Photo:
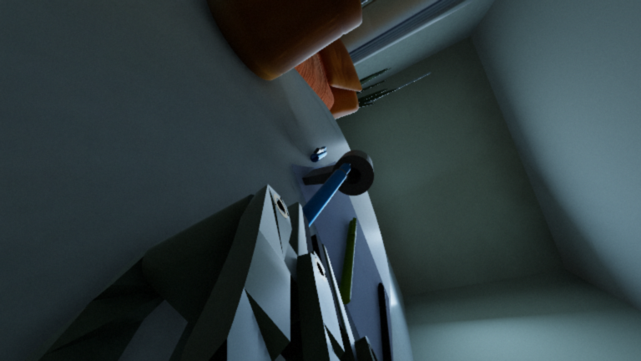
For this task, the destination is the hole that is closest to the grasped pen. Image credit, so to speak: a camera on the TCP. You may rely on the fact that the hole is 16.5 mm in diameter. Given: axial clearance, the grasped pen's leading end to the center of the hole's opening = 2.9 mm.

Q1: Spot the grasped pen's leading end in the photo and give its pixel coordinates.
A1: (349, 163)
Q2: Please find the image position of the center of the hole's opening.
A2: (352, 176)
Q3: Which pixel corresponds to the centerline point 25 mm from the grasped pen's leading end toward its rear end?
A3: (339, 175)
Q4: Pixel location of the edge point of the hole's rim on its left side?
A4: (343, 175)
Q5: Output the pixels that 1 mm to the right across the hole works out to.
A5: 1.0
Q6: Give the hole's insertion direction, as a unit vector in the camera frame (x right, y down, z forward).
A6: [0.22, -0.25, 0.94]
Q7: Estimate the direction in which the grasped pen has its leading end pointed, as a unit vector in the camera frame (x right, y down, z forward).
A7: [0.44, -0.47, 0.76]
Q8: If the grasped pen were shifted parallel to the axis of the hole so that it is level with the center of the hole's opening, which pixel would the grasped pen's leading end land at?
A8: (349, 163)
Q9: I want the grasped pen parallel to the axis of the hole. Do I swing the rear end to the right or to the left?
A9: Right
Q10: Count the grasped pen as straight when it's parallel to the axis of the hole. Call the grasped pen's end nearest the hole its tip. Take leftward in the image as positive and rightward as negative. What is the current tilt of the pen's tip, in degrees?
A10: -14°
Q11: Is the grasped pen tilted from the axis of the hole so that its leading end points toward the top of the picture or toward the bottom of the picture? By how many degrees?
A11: 15° up
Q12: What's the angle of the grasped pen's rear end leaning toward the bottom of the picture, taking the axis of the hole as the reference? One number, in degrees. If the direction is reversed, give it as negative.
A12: 15
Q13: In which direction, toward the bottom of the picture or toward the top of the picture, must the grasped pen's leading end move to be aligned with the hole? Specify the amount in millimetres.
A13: 13 mm down
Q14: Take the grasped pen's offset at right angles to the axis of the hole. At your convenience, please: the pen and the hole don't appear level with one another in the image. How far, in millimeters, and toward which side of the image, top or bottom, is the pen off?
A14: Toward the top, 13 mm
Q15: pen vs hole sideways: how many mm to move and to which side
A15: 3 mm, right
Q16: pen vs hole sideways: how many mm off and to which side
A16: 3 mm, left
